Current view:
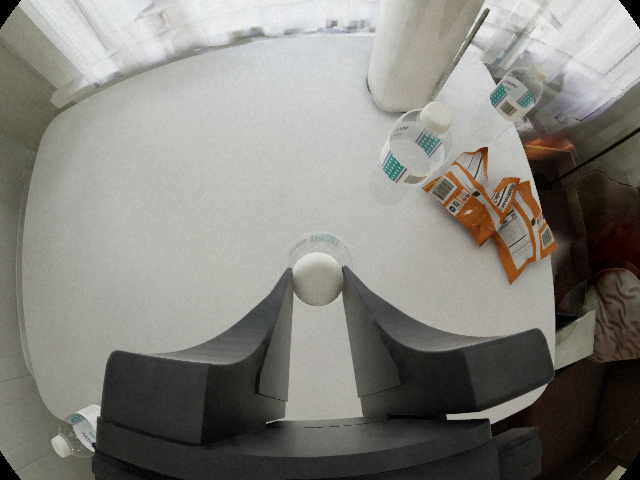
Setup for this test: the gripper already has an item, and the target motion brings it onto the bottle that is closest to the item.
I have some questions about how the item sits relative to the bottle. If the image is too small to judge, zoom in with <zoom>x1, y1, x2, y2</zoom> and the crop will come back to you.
<zoom>270, 220, 370, 320</zoom>
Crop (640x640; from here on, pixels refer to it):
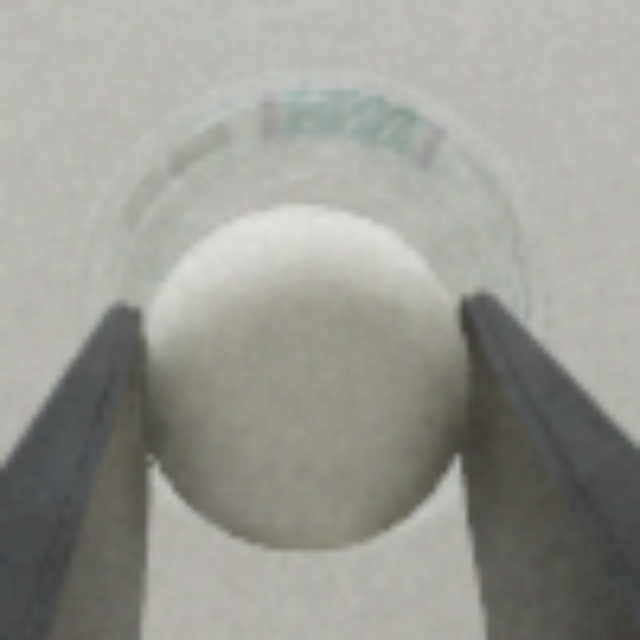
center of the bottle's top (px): (318, 282)
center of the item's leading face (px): (302, 365)
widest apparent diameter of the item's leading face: 322 px
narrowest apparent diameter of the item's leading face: 308 px
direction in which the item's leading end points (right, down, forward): [-0.05, -0.12, 0.99]
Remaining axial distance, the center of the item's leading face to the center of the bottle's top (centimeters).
Hard to tell from nearly end-on: about 1.1 to 2.9 cm. A side view would help.
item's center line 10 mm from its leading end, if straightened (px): (301, 362)
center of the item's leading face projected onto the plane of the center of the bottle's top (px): (302, 369)
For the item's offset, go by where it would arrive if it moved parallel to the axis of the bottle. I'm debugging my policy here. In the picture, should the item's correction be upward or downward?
Upward
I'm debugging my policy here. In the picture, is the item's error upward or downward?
Downward
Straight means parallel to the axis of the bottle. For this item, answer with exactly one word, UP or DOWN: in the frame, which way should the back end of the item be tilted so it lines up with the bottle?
UP
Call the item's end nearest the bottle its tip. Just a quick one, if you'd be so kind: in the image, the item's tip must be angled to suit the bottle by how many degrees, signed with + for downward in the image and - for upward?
+16°
